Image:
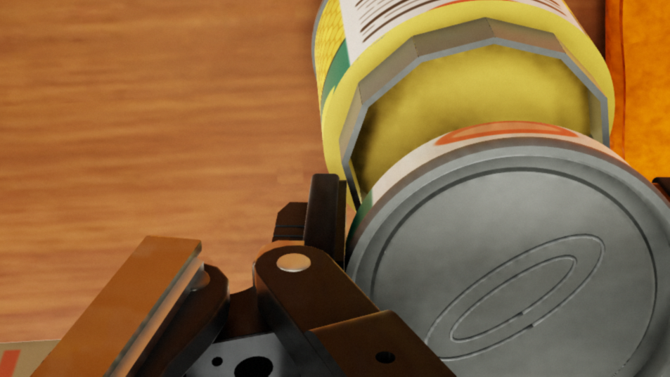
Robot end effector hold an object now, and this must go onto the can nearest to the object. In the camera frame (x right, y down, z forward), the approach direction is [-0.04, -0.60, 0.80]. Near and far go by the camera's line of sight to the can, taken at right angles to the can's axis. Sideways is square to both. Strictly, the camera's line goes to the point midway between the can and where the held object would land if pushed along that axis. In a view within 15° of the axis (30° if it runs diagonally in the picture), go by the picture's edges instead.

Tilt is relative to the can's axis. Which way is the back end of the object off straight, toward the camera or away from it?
Toward the camera, by 17°.

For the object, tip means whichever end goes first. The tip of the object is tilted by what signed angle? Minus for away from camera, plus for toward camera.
-17°

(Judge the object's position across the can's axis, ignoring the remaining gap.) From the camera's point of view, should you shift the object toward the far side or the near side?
The near side

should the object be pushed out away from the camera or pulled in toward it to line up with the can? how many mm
pulled in toward the camera, 12.4 mm

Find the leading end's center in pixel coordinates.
(502, 274)

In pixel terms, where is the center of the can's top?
(476, 159)

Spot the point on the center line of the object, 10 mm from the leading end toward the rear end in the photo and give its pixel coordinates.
(511, 300)

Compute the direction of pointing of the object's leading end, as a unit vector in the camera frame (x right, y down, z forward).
[0.06, -0.35, 0.93]
